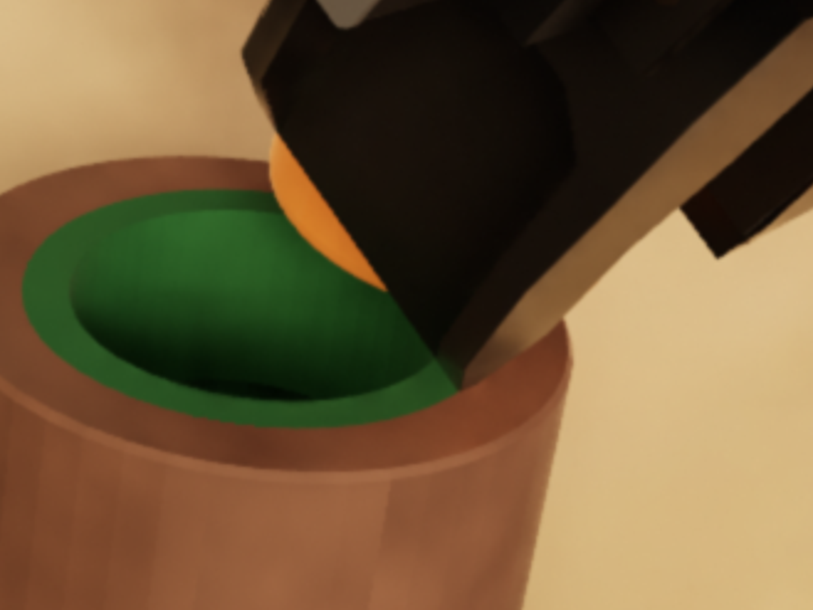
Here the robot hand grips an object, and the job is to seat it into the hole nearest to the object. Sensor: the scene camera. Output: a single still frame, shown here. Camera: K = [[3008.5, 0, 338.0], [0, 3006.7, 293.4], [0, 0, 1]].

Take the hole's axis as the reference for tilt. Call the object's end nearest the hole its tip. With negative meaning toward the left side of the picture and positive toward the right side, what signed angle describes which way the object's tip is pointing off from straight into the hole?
-9.4°
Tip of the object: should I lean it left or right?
Right.
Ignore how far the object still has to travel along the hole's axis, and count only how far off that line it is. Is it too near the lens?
No
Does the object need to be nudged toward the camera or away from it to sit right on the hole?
Toward it
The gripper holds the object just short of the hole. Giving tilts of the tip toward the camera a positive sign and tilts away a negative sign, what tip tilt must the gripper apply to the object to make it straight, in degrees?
+6.6°
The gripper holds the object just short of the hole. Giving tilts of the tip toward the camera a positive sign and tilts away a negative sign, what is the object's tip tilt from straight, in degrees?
-6.6°
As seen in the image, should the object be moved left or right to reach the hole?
Left
